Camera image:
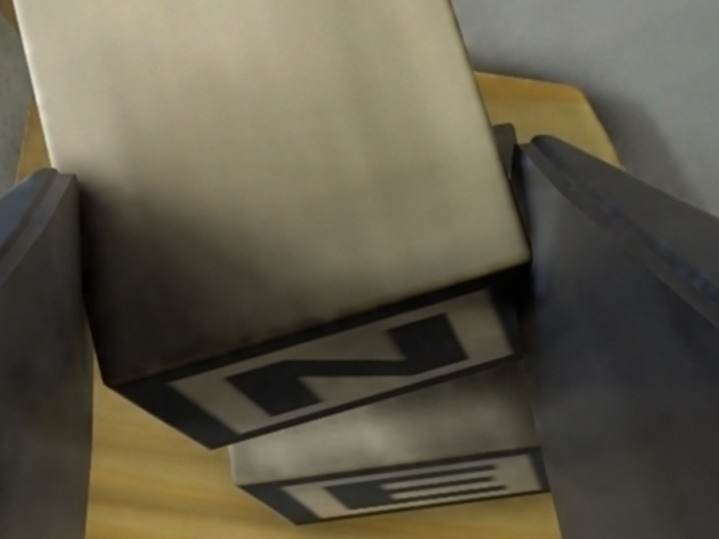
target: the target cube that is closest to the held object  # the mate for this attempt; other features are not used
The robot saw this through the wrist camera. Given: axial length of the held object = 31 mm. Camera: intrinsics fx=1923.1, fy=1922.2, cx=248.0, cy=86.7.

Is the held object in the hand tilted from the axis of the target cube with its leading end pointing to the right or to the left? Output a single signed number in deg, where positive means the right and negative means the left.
-0.4
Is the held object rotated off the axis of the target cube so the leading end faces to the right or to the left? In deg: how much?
left, 0.4 degrees
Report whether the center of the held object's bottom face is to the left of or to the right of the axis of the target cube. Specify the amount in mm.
left, 1.2 mm
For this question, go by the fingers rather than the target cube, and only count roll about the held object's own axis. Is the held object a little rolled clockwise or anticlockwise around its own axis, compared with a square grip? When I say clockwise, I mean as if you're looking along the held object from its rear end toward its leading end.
anticlockwise
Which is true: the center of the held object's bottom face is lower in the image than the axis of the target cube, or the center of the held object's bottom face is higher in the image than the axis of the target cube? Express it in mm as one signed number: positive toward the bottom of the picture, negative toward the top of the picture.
-2.7
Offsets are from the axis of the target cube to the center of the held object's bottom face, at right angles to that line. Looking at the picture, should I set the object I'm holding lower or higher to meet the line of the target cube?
lower
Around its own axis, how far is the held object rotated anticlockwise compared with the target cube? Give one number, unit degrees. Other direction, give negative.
8.4
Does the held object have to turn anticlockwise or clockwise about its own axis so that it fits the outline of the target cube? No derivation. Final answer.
clockwise
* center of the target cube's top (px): (374, 300)
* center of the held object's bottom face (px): (332, 228)
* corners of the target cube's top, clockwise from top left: (196, 170), (514, 118), (567, 442), (229, 489)
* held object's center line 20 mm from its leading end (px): (290, 158)
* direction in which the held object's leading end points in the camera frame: [0.19, 0.32, 0.93]
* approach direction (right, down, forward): [0.20, 0.31, 0.93]
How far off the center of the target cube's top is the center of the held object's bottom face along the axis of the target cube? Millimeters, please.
Can't tell exactly from nearly end-on: probably 11 to 29 mm. A look from the side would help.
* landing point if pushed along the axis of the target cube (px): (359, 271)
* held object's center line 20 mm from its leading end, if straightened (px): (288, 159)
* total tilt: 0.4 degrees
